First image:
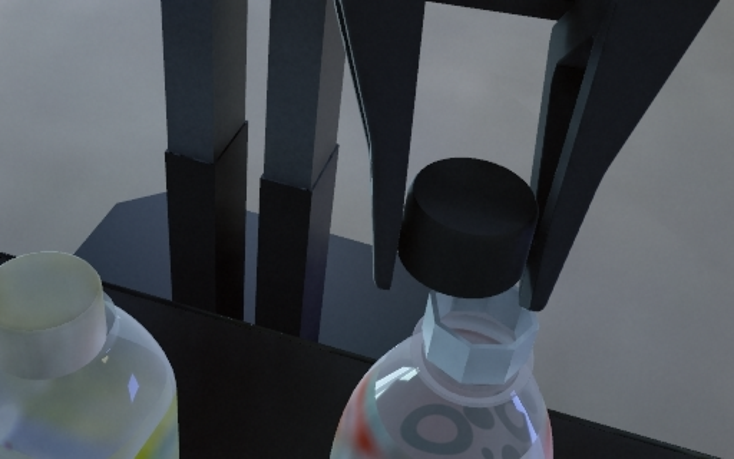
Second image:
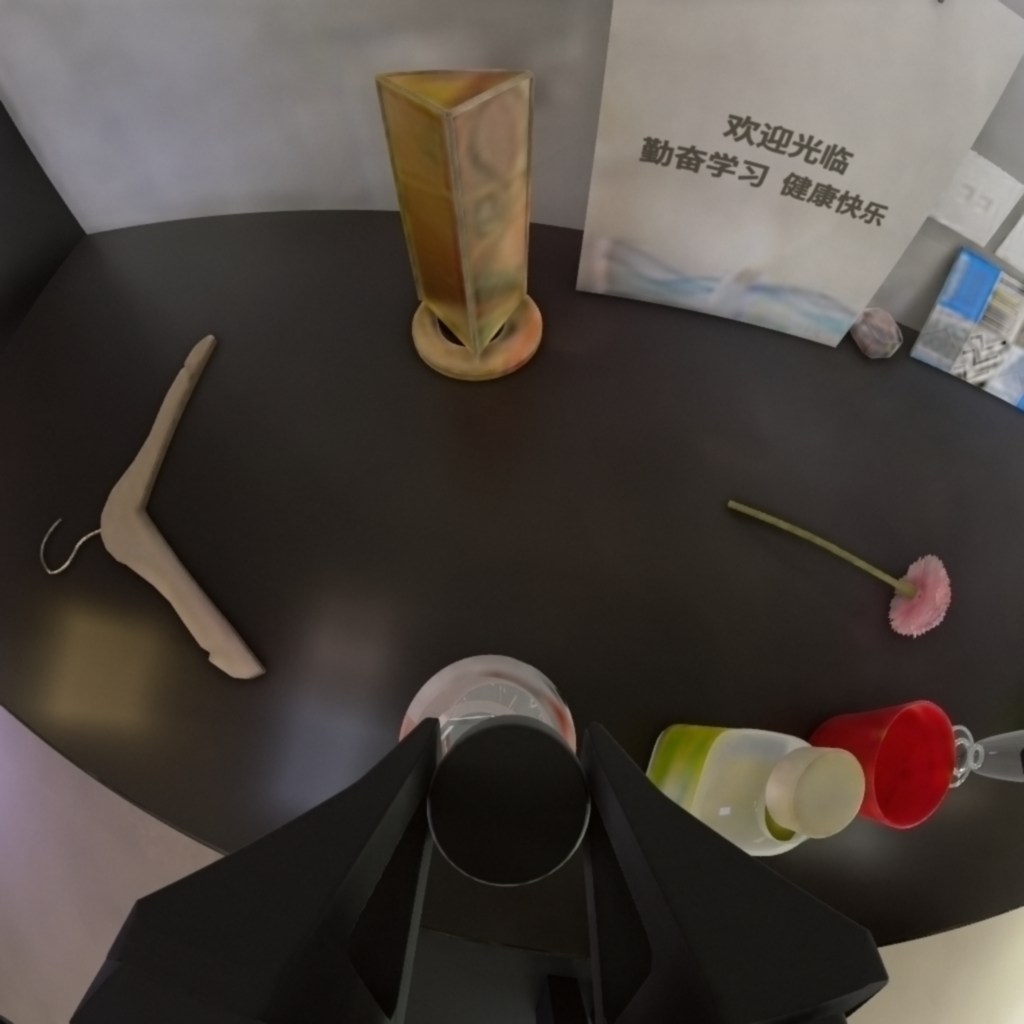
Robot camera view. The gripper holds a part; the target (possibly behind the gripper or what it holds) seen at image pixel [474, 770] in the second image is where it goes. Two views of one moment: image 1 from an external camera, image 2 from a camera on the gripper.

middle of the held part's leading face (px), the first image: (461, 251)
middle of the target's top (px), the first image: (484, 308)
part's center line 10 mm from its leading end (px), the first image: (469, 217)
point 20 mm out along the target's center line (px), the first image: (501, 247)
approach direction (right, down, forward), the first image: [-0.11, 0.75, 0.65]
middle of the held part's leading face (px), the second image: (509, 790)
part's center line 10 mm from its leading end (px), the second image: (509, 802)
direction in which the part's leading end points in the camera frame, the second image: [0.01, 0.29, 0.96]
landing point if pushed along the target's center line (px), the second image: (509, 779)
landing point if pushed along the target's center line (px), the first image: (449, 298)
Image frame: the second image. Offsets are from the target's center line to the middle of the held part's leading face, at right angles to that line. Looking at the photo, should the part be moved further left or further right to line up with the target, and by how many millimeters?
Further left, 8.5 mm
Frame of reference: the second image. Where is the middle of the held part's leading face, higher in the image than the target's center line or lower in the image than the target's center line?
lower
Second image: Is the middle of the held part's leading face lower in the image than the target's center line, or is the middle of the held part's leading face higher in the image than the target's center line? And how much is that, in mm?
lower, 2.1 mm
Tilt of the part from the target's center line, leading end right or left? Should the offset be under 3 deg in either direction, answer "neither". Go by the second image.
neither
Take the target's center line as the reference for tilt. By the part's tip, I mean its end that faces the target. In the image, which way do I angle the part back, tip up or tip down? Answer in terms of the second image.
Tip down
